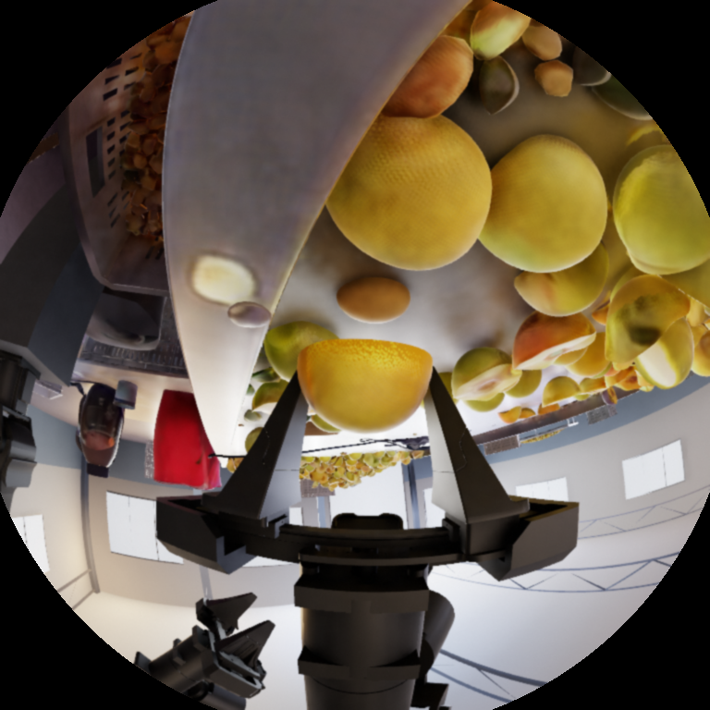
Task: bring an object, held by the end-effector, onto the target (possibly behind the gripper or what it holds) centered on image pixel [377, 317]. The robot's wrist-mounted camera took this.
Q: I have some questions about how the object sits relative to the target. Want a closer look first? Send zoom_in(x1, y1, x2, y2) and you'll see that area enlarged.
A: zoom_in(240, 240, 480, 480)
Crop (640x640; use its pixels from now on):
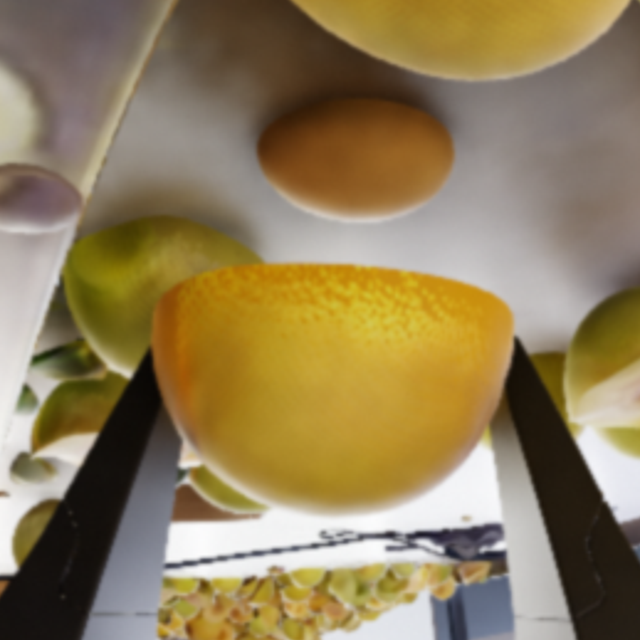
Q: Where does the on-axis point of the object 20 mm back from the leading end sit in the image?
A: (332,441)
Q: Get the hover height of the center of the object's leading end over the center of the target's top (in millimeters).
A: 20.5
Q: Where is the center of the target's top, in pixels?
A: (365,206)
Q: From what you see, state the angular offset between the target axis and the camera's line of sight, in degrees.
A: 57
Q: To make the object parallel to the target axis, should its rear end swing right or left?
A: Right
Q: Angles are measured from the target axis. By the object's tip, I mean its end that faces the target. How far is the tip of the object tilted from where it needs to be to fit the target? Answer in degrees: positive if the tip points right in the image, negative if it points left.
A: +7°
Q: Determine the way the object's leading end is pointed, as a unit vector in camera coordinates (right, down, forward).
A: [0.04, -0.91, 0.41]
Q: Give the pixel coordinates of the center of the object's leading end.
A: (335,333)
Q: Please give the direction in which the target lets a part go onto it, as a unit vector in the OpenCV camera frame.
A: [-0.08, -0.90, 0.43]
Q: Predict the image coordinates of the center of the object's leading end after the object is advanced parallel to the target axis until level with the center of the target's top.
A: (325,236)
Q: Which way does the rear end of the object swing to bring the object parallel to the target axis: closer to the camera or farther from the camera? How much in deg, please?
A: 0 degrees
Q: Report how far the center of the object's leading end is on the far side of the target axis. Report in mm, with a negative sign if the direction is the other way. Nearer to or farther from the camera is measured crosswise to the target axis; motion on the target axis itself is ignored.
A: 9.0
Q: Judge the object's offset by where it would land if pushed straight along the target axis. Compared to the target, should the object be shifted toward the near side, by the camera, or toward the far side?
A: Toward the near side, 9.0 mm.
